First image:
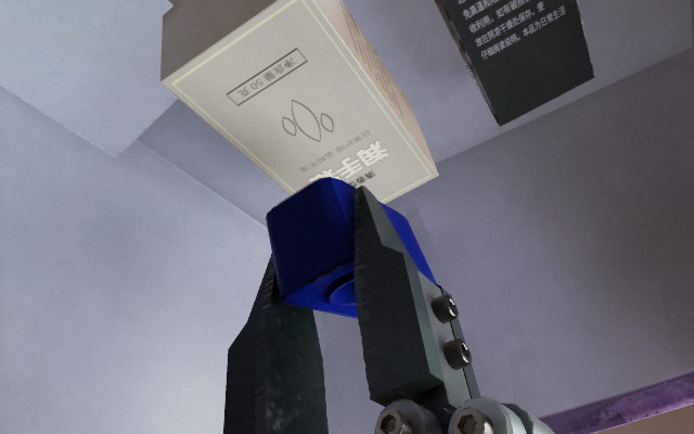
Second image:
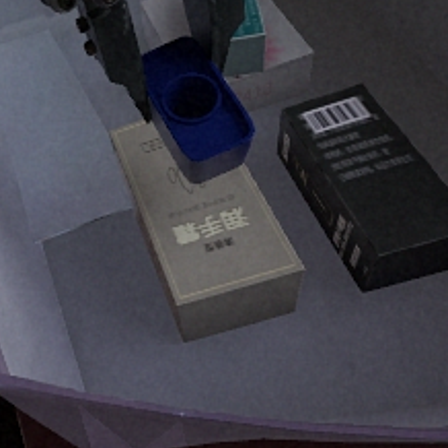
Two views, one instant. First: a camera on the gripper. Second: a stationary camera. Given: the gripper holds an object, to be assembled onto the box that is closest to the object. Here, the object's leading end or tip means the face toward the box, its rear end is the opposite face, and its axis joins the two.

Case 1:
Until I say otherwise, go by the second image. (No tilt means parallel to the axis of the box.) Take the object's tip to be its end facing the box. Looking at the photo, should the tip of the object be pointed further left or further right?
It should be pointed further right.
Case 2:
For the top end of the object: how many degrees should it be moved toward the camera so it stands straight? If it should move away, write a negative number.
-11.0°
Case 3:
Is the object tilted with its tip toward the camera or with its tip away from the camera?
It's tilted 11.0° with its tip away from the camera.
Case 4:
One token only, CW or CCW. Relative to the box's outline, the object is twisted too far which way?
CCW
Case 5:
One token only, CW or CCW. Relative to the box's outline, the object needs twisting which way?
CW
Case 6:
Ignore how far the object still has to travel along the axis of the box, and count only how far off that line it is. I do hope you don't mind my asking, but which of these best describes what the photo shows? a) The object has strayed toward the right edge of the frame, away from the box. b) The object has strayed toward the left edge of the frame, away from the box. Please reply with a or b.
a
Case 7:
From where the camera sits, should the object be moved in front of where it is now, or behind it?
in front
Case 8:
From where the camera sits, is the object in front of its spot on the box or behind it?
behind
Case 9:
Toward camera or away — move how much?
4.3 mm toward the camera.
